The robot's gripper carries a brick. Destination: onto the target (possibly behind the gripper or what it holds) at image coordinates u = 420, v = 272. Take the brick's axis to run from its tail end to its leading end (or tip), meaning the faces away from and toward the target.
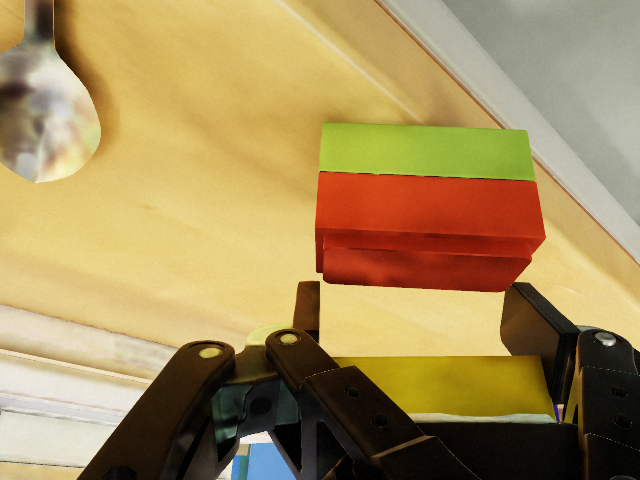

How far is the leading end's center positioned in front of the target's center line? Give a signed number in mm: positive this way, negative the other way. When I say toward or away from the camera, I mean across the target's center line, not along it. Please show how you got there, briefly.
Leading end at x=417, y=369, target at x=420, y=272
Gap along the axis ≈ 25.2 mm
Pushed straight on, it lands at x=415, y=292
Its miss has a component of 20.3 px away from the viewer
Scale that way ≈ 1.24 px/mm
Offset = 20.3 / 1.24 = 16.4 mm
=> -16.4
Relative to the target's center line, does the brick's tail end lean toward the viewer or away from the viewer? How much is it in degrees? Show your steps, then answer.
Leading end at x=417, y=369
10 mm back along its center line: x=421, y=403
If it were straight, that would be at x=418, y=403
The difference has a component of 0.0 px toward the viewer
At about 0.6 px/mm, that's 0.0 / 0.6 = 0.0 mm
Its tail end leans asin(0.0 / 10) = 0° that way
=> 0°
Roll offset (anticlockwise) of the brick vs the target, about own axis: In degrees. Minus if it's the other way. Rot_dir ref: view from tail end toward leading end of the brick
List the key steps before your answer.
Across its leading end, its midline runs from x=313, y=370 to x=521, y=369
Matched to the target, that would run from x=313, y=371 to x=521, y=368
So it's rolled about 1° clockwise
=> -1
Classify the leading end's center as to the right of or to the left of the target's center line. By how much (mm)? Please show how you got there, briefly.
Leading end at x=417, y=369, target at x=420, y=272
Gap along the axis ≈ 25.2 mm
Pushed straight on, it lands at x=415, y=292
Its miss has a component of 6.3 px to the left
Scale that way ≈ 3.24 px/mm
Offset = 6.3 / 3.24 = 1.9 mm
=> Left, 1.9 mm
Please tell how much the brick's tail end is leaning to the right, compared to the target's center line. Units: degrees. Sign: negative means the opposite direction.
4
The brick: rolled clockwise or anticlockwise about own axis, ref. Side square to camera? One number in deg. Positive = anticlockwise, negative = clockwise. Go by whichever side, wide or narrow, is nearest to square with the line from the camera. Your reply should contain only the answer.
-12
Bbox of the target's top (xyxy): [322, 247, 537, 294]
